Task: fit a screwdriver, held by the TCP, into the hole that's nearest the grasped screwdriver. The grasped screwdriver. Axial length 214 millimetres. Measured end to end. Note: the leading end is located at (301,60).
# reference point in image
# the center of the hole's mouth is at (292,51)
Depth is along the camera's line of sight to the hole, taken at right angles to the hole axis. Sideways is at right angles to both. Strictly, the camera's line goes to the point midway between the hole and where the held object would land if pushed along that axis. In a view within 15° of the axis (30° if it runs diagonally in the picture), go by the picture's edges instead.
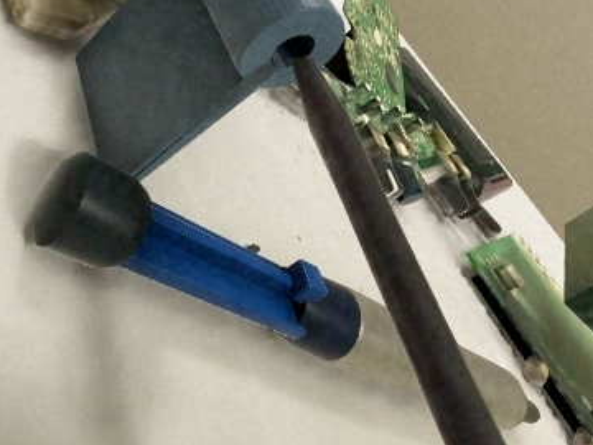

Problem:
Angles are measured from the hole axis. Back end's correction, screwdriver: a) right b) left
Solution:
a
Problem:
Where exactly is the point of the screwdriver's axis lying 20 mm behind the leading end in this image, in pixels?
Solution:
(345,166)
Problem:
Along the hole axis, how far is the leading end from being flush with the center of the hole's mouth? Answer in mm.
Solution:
2 mm
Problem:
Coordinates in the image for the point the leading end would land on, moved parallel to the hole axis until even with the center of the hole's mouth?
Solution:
(295,50)
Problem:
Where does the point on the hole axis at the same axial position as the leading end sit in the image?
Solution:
(298,61)
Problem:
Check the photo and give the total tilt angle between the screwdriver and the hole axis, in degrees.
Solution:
7 deg
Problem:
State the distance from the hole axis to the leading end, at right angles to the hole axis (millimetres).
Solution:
0 mm
